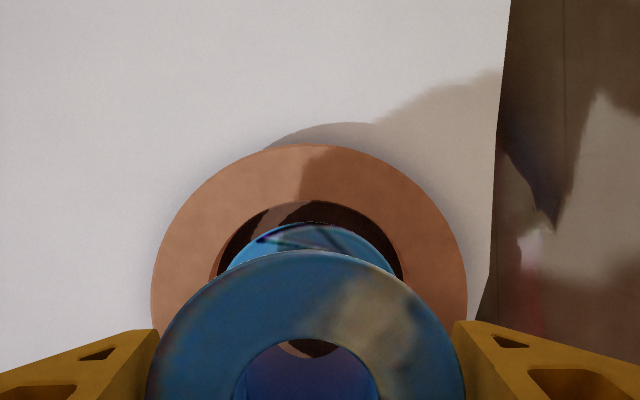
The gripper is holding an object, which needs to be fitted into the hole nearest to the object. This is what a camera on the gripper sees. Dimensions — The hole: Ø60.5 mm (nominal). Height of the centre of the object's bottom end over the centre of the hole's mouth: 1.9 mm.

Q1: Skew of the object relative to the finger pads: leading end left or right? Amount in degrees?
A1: 0°
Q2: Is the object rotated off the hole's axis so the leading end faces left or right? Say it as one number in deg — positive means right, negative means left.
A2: 0
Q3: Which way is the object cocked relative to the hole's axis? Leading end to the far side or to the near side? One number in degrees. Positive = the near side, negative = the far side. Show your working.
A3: If it were straight, the object would be seen about 17° from end-on
It's seen about 16° from end-on
Its rear end leans 17 - 16 = 1° to the near side, so its leading end points to the far side
Answer: -1
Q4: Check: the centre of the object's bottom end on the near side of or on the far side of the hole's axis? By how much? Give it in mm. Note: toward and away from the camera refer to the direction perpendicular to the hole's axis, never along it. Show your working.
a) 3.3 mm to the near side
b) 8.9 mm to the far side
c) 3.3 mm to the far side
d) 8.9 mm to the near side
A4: Leading end at (309, 316), hole at (309, 303)
Gap along the axis ≈ 1.9 mm
Pushed straight in, it lands at (309, 314)
Its miss has a component of 11.0 px to the far side
Scale that way ≈ 3.36 px/mm
Offset = 11.0 / 3.36 = 3.3 mm
Answer: c
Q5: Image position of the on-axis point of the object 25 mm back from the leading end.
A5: (308, 345)
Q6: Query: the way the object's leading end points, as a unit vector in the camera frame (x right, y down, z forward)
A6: [-0.01, -0.03, 1.00]
